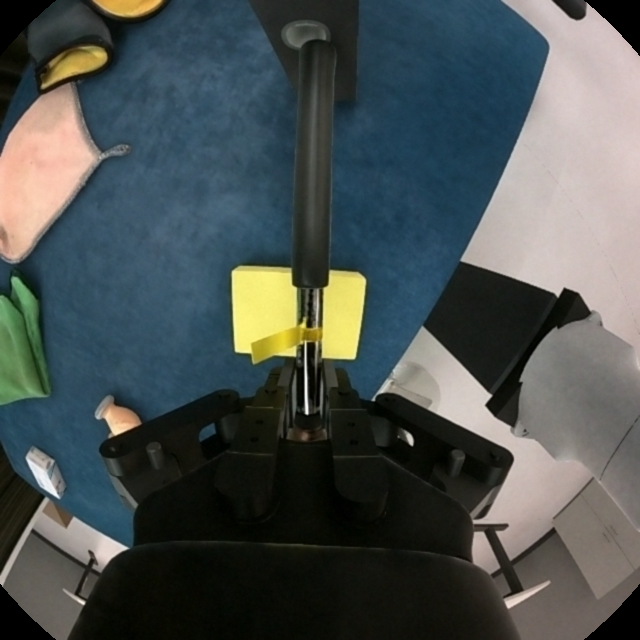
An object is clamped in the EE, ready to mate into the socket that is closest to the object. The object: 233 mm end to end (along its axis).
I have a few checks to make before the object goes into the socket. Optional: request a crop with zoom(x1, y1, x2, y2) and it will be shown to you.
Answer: zoom(190, 0, 440, 250)
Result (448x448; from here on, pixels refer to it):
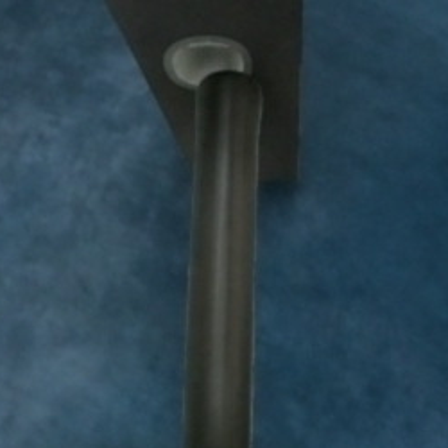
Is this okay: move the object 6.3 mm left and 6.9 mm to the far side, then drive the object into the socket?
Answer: No. That move goes the wrong way. Tilt the object's back end 5.9° to the far side, pivoting on its leading end. Move the object 6.3 mm left and 6.9 mm to the near side. Then slide it straight in.
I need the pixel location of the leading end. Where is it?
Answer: (229, 90)
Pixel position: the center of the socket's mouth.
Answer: (208, 65)
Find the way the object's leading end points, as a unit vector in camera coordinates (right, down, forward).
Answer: [0.03, -0.97, -0.23]
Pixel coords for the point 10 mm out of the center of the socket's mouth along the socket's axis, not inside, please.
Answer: (207, 89)
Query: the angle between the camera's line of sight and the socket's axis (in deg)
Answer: 52.2°
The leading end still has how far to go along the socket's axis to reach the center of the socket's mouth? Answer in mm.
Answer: 5.4 mm
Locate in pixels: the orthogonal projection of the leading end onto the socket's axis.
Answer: (207, 78)
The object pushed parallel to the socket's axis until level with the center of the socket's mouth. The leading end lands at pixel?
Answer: (229, 77)
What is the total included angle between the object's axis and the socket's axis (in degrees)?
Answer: 6.1°
